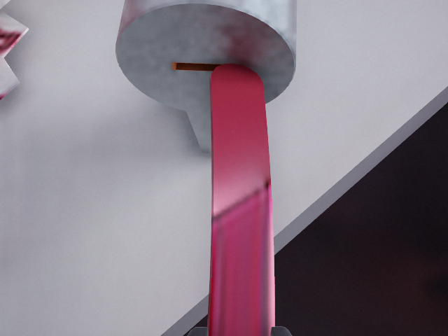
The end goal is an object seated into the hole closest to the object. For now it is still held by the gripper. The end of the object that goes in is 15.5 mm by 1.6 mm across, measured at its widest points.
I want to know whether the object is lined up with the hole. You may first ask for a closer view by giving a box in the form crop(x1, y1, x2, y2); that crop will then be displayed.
crop(140, 20, 360, 240)
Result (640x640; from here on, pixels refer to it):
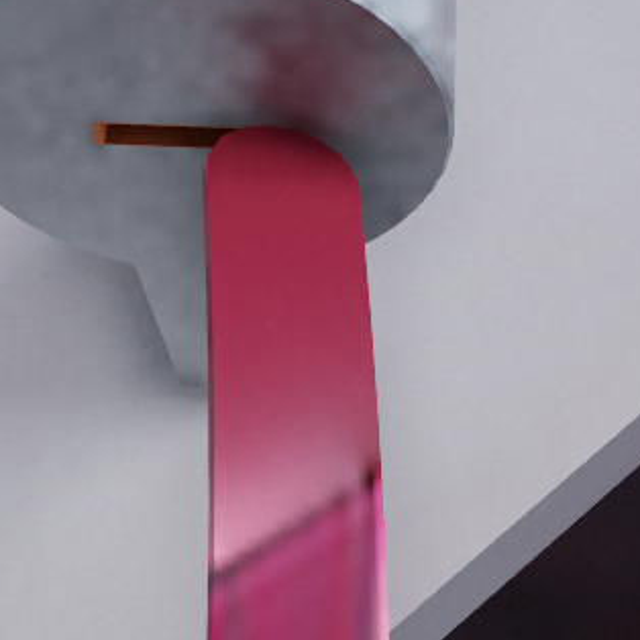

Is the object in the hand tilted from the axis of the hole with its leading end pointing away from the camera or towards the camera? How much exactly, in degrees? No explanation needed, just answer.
Away, 1°

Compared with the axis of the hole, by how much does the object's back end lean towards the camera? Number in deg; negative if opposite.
1
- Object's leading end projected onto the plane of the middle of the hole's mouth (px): [284, 130]

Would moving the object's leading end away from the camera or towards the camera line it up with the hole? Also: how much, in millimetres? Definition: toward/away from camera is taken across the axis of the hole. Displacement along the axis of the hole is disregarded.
Away, 2 mm

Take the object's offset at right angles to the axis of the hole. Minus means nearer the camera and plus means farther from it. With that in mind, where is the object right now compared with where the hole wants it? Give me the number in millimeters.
-2 mm
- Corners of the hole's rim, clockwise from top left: [100, 123], [278, 129], [279, 150], [104, 143]

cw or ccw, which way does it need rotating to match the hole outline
ccw

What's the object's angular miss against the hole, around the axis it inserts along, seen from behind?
21 degrees clockwise
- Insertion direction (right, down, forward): [0.07, -0.90, 0.44]
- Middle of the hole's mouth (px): [190, 136]
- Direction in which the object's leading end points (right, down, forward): [0.01, -0.90, 0.44]
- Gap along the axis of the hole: 0 mm
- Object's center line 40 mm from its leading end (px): [284, 523]

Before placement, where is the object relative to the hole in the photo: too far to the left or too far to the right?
It's too far to the right.

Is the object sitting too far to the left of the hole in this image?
No
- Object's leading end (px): [284, 133]
